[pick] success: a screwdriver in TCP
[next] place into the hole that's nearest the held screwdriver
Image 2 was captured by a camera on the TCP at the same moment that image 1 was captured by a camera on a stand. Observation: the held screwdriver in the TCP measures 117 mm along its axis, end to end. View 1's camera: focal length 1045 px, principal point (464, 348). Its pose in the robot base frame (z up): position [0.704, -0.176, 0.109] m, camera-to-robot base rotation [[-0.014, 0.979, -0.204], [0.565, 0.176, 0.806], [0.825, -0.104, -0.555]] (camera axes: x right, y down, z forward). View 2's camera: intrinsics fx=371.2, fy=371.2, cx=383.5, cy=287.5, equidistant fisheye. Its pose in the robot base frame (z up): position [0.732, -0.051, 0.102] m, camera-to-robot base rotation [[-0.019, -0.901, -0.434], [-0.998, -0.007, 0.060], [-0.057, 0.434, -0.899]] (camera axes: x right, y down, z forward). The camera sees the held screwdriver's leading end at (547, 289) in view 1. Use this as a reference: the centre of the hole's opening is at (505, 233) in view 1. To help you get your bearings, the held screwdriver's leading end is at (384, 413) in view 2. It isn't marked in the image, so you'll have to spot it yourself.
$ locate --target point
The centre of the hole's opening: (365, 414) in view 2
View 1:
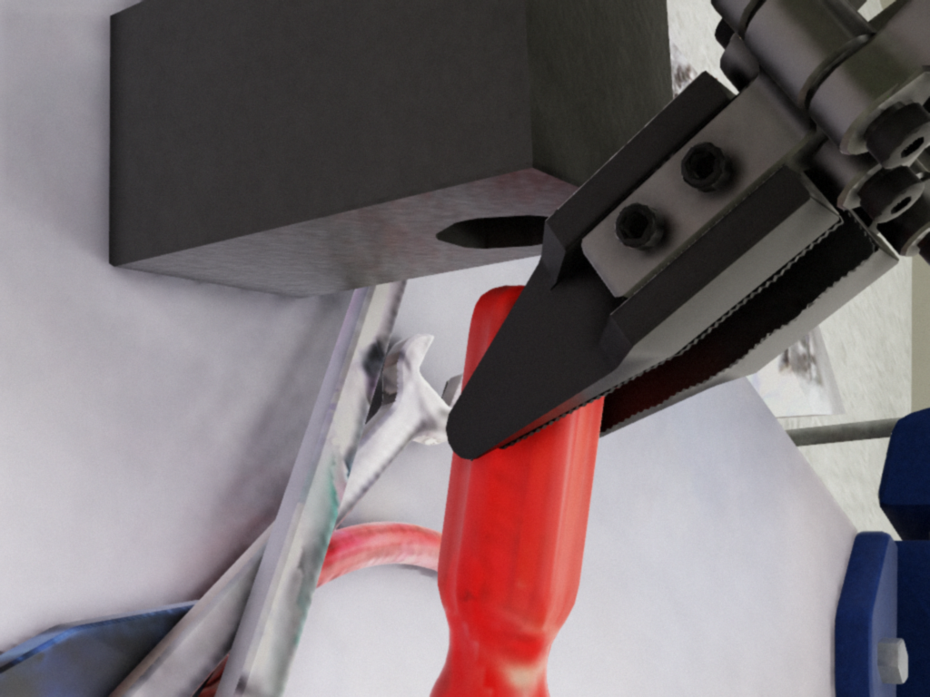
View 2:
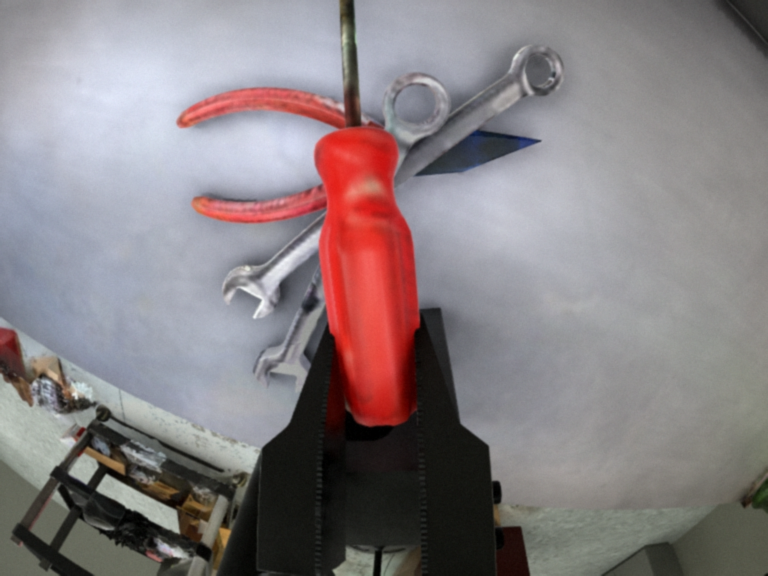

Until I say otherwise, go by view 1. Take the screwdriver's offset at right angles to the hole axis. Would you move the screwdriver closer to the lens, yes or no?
No

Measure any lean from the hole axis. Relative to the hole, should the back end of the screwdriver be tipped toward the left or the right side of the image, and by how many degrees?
Toward the right side, 11 degrees

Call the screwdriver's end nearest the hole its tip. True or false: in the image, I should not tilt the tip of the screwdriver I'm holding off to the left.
False

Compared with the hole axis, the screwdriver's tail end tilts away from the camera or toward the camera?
away

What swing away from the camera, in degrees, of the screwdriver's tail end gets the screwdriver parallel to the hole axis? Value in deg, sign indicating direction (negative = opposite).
-6
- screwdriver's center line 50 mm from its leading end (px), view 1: (498, 624)
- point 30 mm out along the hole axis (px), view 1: (513, 418)
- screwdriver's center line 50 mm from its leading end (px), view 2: (362, 213)
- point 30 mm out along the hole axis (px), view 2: (349, 332)
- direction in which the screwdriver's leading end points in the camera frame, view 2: [0.10, 0.97, 0.22]
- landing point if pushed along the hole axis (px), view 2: (389, 442)
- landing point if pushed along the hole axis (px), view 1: (543, 211)

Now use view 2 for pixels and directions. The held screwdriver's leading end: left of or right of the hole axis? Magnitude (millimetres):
right, 5.3 mm

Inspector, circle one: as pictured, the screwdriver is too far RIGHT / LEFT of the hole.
Right
